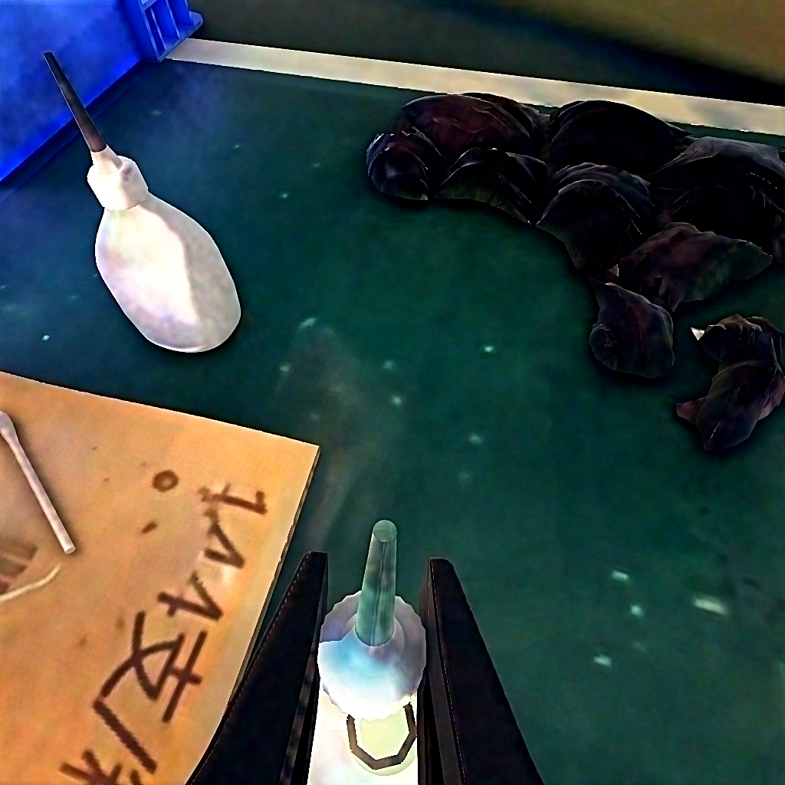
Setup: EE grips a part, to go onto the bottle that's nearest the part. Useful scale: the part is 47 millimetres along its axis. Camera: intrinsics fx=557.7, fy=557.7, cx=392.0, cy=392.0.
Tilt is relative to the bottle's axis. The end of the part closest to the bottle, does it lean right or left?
It leans left.
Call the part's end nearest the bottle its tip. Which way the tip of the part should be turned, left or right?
It should be turned to the right.
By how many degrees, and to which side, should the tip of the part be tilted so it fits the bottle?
6° to the right
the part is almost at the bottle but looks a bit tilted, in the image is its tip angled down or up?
its tip is angled down.
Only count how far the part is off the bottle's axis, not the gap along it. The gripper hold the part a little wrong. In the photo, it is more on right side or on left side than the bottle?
Left side
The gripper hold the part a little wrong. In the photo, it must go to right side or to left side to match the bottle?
Right side
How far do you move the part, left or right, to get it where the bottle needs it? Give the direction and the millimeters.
0.8 mm right
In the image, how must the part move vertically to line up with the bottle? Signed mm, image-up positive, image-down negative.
-8.2 mm
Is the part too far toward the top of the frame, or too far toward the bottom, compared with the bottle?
Too far toward the top
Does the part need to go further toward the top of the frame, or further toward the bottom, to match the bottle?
Further toward the bottom
